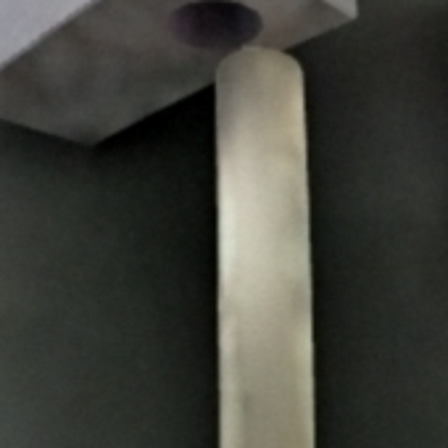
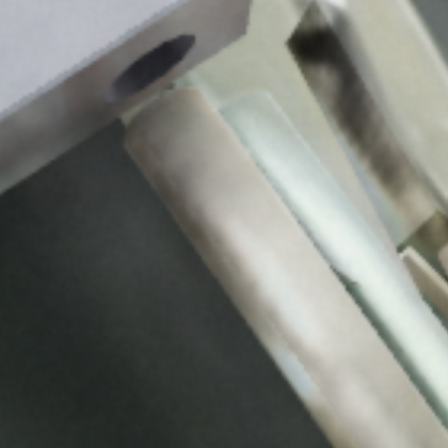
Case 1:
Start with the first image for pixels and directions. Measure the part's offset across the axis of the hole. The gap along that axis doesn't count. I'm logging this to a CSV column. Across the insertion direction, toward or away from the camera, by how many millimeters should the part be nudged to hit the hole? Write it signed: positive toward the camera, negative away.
5.9
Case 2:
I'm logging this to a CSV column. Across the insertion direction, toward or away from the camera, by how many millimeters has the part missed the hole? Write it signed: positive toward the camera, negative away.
-5.9
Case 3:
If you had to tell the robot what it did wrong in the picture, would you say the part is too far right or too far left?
I'd say it's too far right.
